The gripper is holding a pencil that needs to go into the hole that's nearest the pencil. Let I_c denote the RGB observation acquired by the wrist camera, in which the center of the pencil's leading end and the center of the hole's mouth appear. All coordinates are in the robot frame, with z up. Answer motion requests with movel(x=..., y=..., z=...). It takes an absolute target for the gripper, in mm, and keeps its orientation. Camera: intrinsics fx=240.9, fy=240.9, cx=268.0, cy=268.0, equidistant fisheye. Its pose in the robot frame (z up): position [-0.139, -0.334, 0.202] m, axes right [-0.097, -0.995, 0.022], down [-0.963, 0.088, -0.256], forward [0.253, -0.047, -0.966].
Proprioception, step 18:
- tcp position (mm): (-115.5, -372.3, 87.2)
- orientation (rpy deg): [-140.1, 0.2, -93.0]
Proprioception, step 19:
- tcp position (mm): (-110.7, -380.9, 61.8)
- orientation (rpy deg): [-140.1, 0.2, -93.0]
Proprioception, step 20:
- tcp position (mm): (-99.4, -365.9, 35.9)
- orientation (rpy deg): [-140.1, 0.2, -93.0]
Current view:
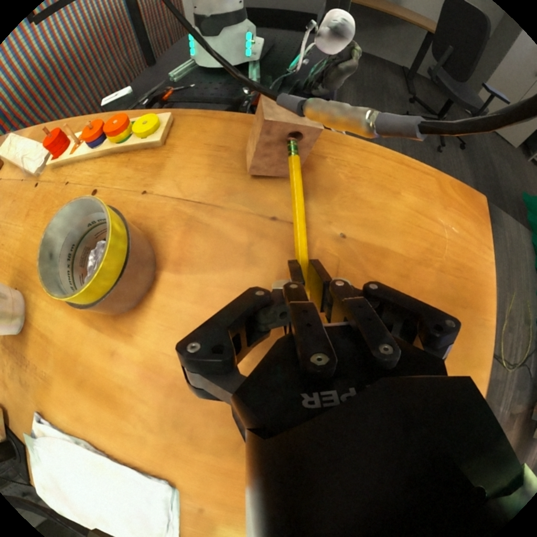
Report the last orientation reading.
[-140.1, 0.2, -93.0]

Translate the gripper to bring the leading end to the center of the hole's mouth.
movel(x=-98.7, y=-368.8, z=36.6)

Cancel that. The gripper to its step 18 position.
movel(x=-115.5, y=-372.3, z=87.2)
